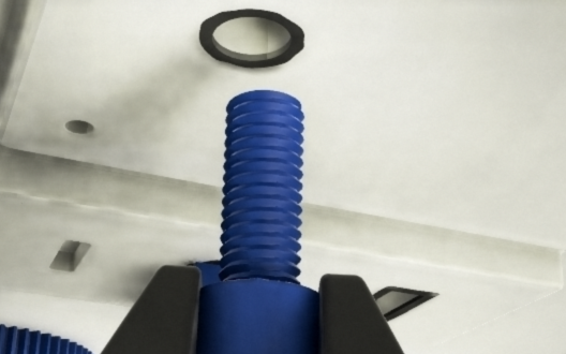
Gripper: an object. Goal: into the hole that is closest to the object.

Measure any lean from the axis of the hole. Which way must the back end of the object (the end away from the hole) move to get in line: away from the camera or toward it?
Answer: Toward it
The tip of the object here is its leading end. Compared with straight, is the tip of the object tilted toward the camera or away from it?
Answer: The tip is tilted 3° toward the camera.
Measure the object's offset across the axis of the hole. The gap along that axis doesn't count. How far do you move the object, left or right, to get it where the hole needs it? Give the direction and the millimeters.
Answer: 1.7 mm left
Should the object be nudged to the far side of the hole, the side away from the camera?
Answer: Yes
